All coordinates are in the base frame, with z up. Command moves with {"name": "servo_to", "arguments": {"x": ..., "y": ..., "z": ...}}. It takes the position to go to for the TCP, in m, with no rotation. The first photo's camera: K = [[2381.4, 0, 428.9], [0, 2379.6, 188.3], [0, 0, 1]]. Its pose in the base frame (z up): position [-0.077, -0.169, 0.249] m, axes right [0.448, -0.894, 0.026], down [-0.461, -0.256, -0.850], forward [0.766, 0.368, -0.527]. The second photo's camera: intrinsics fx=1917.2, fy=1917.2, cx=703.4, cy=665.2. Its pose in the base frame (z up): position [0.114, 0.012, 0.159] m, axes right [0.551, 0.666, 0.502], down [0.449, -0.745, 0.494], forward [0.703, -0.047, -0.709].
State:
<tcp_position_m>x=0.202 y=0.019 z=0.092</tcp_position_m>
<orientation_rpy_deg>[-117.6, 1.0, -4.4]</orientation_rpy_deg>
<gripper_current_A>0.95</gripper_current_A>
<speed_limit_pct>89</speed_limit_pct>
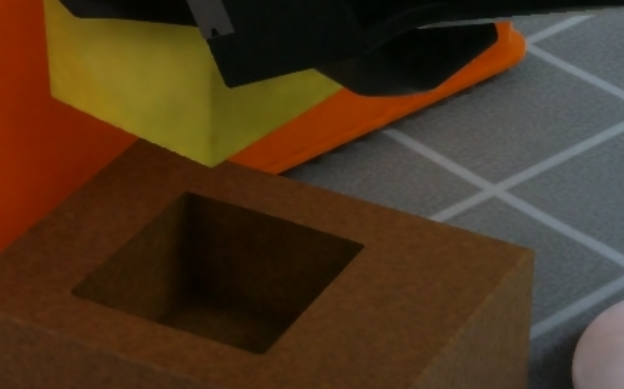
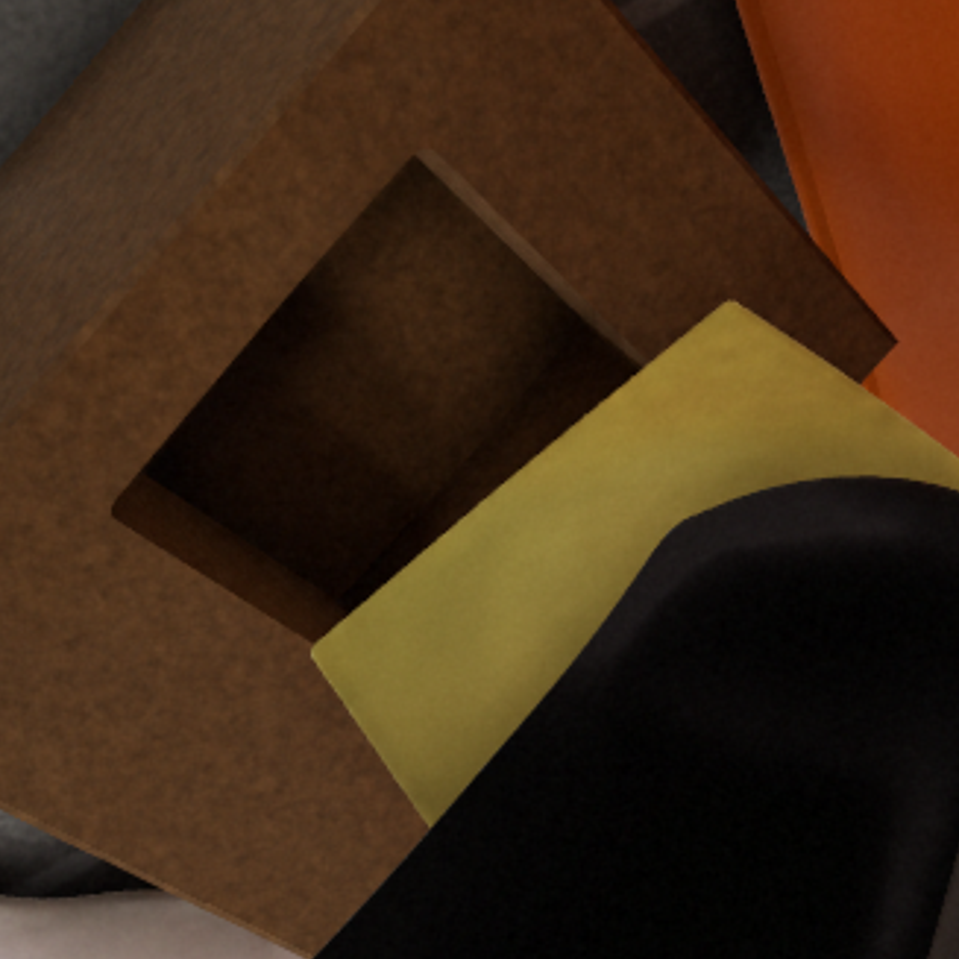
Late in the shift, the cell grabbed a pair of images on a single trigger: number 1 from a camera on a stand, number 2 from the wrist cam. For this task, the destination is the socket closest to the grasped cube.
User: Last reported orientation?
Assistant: [-117.6, 1.0, -4.4]
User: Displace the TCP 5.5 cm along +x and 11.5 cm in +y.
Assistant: {"name": "servo_to", "arguments": {"x": 0.257, "y": 0.134, "z": 0.092}}
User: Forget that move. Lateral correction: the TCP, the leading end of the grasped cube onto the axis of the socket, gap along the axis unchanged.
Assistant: {"name": "servo_to", "arguments": {"x": 0.202, "y": 0.017, "z": 0.092}}
